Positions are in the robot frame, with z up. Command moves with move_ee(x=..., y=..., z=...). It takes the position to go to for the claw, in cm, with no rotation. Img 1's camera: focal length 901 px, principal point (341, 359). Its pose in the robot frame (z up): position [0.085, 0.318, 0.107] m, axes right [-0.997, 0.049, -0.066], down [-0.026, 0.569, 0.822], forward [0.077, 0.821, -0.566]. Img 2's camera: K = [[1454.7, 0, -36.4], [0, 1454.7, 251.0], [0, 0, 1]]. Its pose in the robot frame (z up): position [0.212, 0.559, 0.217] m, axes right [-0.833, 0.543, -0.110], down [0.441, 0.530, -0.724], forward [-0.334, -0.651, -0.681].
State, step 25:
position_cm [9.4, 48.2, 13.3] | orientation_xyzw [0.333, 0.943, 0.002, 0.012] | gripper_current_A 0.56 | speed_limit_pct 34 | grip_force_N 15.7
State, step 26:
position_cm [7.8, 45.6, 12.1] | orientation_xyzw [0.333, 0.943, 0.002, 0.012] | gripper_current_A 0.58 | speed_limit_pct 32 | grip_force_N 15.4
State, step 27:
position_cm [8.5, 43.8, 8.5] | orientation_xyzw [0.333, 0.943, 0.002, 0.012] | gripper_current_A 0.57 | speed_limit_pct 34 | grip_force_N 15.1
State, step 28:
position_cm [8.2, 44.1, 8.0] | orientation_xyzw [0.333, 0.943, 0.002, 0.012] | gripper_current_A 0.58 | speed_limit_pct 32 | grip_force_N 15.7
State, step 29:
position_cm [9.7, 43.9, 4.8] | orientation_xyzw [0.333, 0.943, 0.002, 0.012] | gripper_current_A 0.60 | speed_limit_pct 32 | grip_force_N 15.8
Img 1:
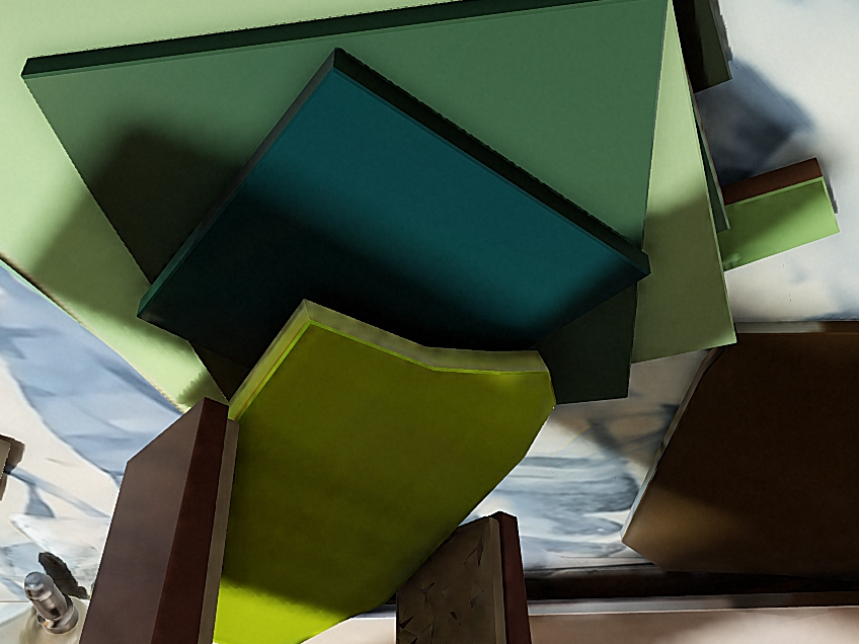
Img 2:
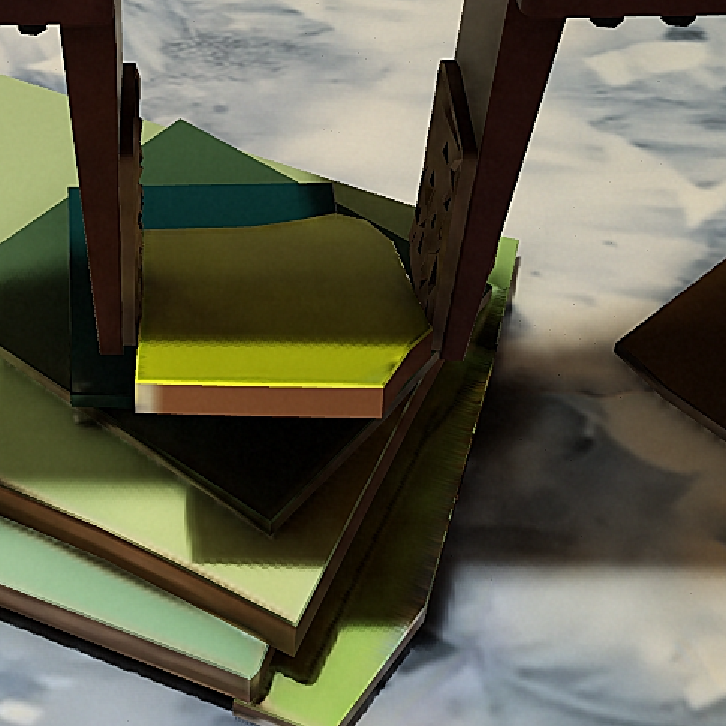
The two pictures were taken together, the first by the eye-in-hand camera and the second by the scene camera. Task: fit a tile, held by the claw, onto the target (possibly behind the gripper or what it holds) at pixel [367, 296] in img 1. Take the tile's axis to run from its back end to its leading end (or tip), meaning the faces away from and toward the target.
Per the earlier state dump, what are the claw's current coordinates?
[9.7, 43.9, 4.8]
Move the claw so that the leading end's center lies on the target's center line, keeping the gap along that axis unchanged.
move_ee(x=9.1, y=41.4, z=4.8)
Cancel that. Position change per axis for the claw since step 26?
[1.9, -1.7, -7.3]
